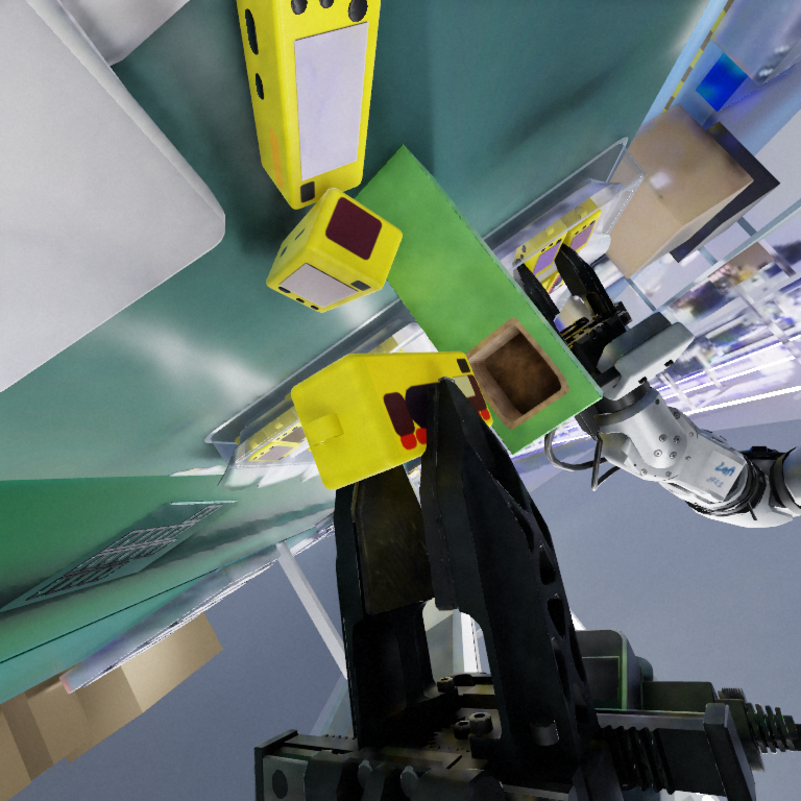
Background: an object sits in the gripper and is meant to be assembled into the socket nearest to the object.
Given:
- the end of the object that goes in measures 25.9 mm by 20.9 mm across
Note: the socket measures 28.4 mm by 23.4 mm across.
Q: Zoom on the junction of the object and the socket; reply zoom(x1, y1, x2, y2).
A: zoom(310, 180, 660, 530)
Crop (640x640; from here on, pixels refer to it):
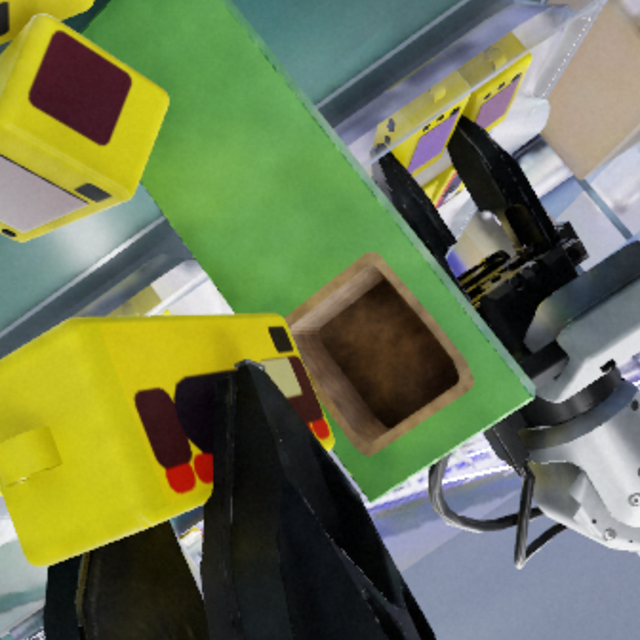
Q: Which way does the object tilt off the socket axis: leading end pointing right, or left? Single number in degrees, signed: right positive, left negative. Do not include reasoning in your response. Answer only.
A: 7
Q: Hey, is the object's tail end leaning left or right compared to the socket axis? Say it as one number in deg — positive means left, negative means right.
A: 7
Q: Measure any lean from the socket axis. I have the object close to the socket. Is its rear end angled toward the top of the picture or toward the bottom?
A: Bottom
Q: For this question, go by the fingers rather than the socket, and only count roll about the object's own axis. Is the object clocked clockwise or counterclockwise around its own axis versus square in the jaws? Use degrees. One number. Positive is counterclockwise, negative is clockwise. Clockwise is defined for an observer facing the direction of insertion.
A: 3
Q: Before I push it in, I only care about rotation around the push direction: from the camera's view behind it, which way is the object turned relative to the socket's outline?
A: Clockwise
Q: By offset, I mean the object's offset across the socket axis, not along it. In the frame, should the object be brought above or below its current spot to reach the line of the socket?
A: Above
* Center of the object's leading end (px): (264, 398)
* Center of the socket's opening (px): (370, 354)
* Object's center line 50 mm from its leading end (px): (98, 436)
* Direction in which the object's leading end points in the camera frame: [0.53, -0.10, 0.84]
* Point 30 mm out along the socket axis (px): (335, 359)
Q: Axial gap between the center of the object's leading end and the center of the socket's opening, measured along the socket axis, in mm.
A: Unclear when looking along the axis: probably 12 to 30 mm. A look from the side would help.
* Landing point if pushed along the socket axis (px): (296, 390)
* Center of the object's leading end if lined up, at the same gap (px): (346, 357)
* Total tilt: 7°
